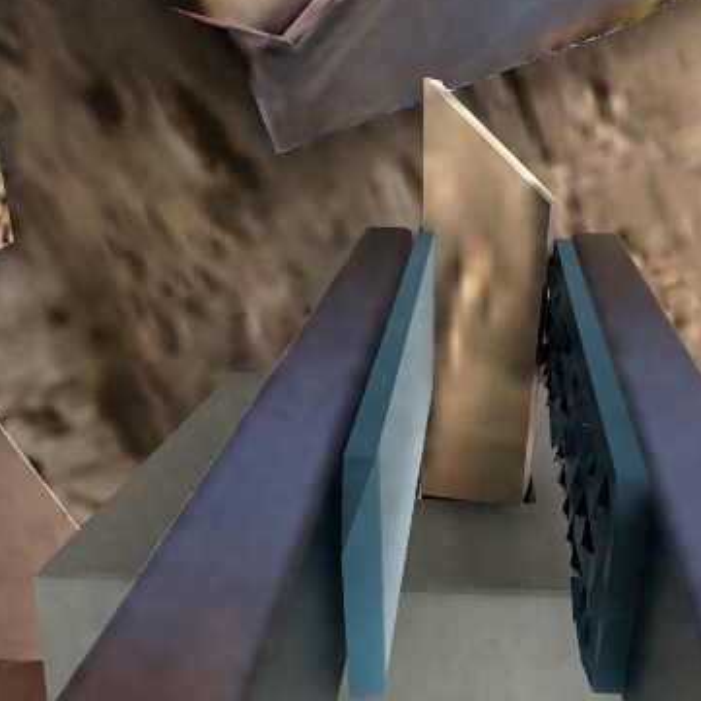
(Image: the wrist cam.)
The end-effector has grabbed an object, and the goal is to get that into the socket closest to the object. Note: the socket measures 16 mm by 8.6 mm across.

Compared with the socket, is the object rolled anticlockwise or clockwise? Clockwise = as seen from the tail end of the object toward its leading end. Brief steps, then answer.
Across its leading end, its midline runs from (427, 482) to (525, 497)
Matched to the socket, that would run from (425, 487) to (525, 492)
So it's rolled about 13° clockwise
Answer: clockwise

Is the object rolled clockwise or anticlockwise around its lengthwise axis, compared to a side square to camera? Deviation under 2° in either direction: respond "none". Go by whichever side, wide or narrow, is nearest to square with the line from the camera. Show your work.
Across its leading end, its midline runs from (427, 482) to (525, 497)
Square to the camera, that would run from (425, 487) to (525, 492)
So it's rolled about 11° clockwise
Answer: clockwise

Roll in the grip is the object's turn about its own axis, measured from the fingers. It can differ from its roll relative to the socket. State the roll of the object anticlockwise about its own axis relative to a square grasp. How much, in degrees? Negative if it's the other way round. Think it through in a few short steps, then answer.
Across its leading end, its midline runs from (427, 482) to (525, 497)
Square in the fingers, that would run from (425, 487) to (525, 492)
So it's rolled about 11° clockwise
Answer: -11

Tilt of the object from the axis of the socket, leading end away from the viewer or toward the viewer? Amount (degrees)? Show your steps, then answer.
If it were straight, the object would be seen about 63° from end-on
It's seen about 63° from end-on
Its tail end leans 63 - 63 = 0°
Answer: 0°

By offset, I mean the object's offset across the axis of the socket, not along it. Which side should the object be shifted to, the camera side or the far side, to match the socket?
The far side, 3.5 mm.

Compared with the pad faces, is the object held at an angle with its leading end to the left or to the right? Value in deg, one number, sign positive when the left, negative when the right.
1

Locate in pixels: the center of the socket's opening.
(476, 486)

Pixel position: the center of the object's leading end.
(475, 490)

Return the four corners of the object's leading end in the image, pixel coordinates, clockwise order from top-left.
(433, 472), (528, 486), (521, 509), (420, 494)

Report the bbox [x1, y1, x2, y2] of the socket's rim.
[417, 471, 536, 503]

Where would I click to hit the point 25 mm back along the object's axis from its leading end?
(483, 311)

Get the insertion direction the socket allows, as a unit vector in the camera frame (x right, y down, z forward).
[-0.03, 0.97, 0.24]

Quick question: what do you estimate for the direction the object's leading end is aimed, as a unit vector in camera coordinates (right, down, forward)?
[-0.04, 0.97, 0.24]

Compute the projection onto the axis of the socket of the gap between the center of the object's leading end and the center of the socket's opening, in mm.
1.3 mm

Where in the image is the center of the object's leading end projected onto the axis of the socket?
(477, 478)

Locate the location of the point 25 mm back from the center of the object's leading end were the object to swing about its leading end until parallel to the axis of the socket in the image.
(482, 311)

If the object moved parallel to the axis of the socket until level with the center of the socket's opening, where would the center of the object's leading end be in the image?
(475, 498)
